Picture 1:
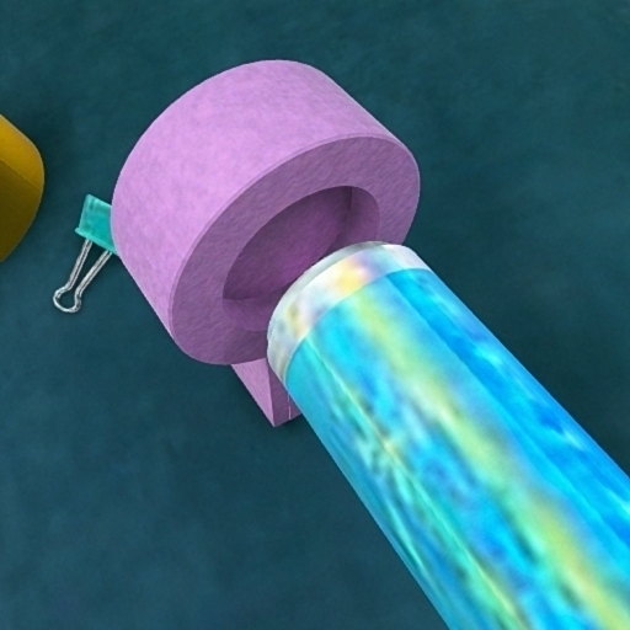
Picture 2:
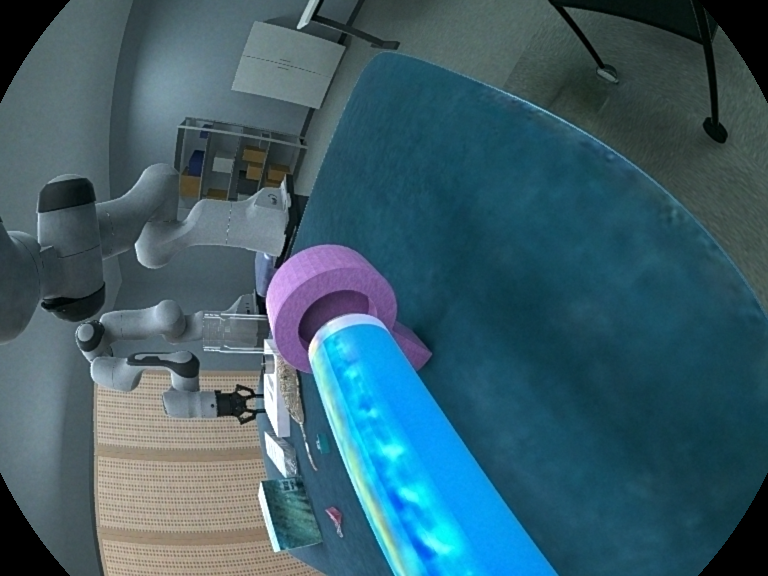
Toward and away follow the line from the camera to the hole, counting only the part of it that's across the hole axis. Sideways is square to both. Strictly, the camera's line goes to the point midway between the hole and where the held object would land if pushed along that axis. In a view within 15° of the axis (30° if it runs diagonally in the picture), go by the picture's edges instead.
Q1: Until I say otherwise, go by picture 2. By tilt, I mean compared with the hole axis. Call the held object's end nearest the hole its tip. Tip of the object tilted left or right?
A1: Right
